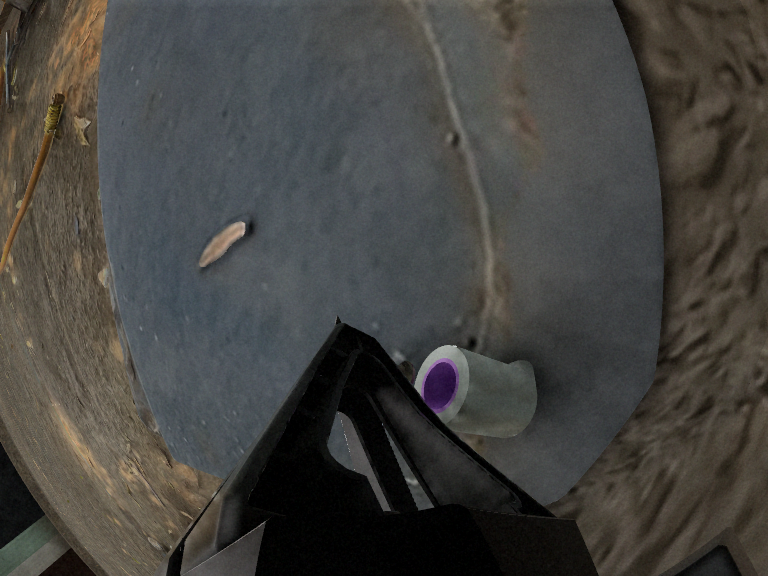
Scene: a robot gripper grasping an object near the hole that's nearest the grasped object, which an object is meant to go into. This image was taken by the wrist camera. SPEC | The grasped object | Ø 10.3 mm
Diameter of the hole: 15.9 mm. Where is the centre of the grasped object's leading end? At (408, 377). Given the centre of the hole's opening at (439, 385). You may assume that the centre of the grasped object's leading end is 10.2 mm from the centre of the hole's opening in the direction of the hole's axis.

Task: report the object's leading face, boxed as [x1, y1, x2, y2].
[398, 362, 418, 393]
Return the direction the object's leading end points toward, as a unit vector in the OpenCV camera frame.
[0.84, 0.34, 0.43]
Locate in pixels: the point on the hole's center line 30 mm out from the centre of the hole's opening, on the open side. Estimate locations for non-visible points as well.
(358, 362)
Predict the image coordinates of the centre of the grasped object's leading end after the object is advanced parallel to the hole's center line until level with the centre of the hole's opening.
(432, 384)
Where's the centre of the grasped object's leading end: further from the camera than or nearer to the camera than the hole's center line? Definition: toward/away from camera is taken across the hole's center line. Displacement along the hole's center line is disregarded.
Further
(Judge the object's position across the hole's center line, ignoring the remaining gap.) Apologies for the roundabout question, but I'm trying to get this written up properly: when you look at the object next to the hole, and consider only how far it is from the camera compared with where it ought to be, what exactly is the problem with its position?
It's too far from the camera
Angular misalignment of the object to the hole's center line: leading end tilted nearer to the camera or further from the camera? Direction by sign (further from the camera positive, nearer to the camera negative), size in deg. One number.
0
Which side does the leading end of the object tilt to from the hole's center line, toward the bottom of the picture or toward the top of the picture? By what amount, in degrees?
1° up
